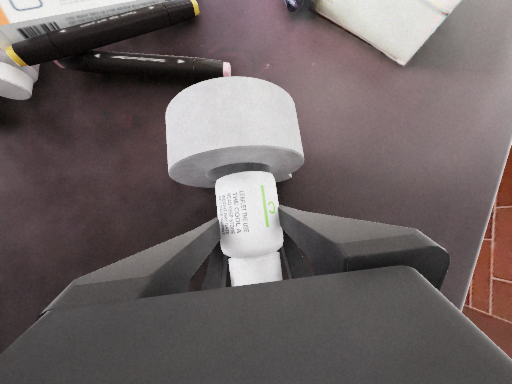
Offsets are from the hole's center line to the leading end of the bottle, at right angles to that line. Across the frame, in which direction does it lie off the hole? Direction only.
right
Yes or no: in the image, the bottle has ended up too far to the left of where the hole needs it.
No
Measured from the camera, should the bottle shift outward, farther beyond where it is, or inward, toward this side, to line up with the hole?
Outward
